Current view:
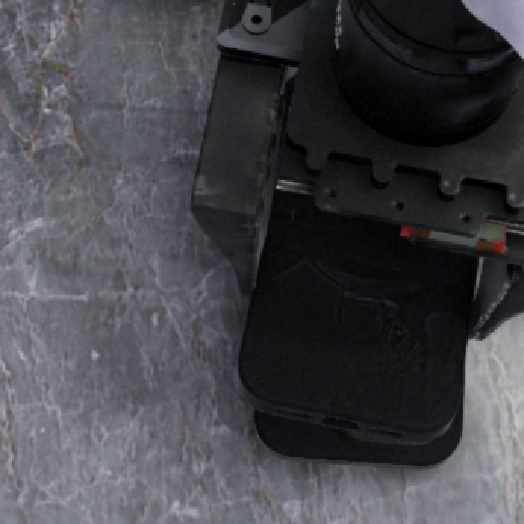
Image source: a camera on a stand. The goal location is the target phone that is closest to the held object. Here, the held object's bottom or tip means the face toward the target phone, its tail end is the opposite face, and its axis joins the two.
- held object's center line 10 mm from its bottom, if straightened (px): (373, 228)
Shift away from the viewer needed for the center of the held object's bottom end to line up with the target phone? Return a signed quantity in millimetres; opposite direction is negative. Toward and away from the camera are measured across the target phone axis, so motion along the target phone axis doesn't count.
0.7
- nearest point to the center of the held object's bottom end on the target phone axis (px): (371, 235)
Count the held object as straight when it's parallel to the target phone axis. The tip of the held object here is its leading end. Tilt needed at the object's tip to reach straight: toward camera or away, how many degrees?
Away, 13°
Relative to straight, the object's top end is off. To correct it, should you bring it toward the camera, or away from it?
toward
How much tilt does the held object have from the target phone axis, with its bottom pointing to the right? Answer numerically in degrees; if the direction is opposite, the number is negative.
-3
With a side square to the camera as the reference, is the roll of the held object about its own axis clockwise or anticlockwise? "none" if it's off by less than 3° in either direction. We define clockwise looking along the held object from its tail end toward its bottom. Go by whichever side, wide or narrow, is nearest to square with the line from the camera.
anticlockwise
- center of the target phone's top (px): (367, 258)
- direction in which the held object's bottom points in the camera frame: [-0.08, 0.47, 0.88]
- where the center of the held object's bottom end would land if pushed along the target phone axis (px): (367, 260)
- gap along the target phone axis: 29.0 mm
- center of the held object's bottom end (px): (371, 237)
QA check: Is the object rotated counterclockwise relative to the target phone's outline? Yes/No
No
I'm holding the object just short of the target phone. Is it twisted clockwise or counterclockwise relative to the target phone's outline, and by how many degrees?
Clockwise, 7 degrees.
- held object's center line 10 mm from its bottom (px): (375, 222)
